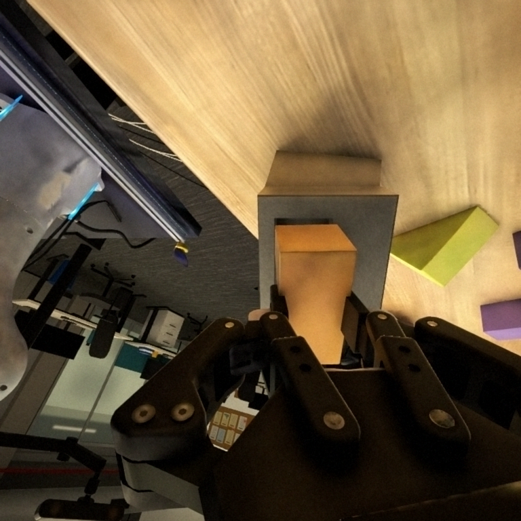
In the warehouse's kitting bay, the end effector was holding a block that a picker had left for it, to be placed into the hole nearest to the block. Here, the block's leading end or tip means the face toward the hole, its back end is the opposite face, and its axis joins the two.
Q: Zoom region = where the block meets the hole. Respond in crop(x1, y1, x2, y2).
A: crop(160, 190, 390, 420)
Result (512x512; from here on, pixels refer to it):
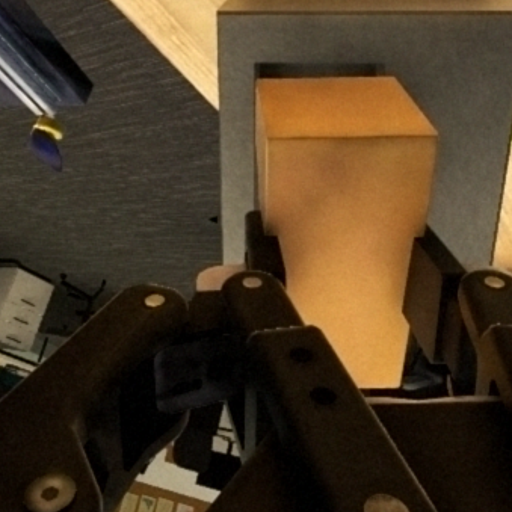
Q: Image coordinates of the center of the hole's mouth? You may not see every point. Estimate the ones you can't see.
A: (314, 180)
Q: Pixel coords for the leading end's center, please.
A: (316, 196)
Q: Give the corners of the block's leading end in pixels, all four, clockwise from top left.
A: (255, 77), (393, 75), (367, 296), (252, 298)
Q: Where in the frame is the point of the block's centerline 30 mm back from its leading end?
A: (334, 256)
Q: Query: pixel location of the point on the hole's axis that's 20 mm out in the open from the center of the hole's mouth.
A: (315, 207)
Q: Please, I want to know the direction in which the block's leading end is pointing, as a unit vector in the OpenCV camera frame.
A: [-0.02, -0.45, 0.89]
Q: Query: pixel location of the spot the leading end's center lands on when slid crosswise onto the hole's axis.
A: (315, 204)
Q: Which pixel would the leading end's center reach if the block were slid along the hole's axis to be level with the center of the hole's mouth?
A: (315, 173)
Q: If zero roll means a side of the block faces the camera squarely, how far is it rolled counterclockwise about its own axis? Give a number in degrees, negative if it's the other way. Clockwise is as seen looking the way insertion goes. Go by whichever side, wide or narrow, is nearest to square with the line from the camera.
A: -17
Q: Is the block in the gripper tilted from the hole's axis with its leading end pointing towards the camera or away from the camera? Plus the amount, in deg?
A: towards, 6°
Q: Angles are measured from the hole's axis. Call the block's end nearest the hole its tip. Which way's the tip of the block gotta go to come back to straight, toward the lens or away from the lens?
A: Away
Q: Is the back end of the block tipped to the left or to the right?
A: right
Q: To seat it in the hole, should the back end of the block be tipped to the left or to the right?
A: left
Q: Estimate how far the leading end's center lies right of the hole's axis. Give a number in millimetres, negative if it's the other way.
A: 0.5
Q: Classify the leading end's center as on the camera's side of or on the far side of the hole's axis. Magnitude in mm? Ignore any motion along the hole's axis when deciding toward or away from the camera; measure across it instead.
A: camera's side, 2.4 mm
